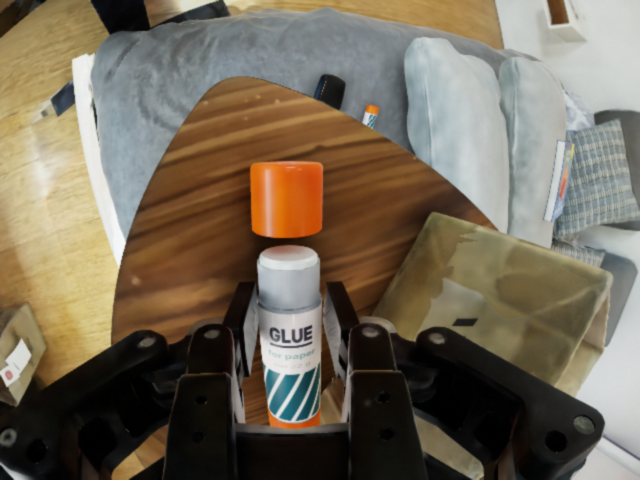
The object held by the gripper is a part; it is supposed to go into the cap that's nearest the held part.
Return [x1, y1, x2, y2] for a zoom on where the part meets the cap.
[90, 170, 390, 470]
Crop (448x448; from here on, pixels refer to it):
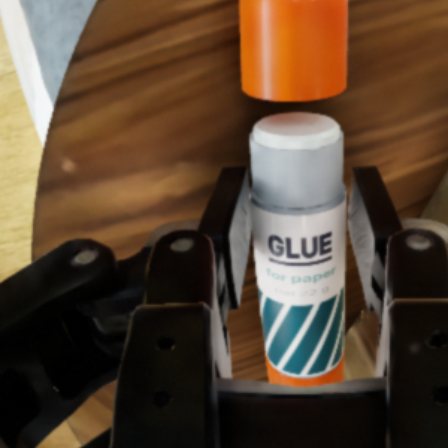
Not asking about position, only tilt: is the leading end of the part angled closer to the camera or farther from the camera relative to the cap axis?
farther
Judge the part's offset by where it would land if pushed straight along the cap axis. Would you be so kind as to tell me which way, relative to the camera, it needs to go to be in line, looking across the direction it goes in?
Away from the camera
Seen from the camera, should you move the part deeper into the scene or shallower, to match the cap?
Deeper
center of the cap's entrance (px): (294, 86)
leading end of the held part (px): (296, 122)
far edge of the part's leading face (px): (295, 110)
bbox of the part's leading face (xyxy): [252, 110, 339, 136]
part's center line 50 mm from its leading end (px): (301, 280)
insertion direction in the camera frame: [0.01, -0.95, -0.30]
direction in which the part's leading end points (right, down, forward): [0.01, -0.97, -0.25]
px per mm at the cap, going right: 3.8
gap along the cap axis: 9 mm
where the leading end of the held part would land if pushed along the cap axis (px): (295, 90)
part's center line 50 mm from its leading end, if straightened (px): (301, 275)
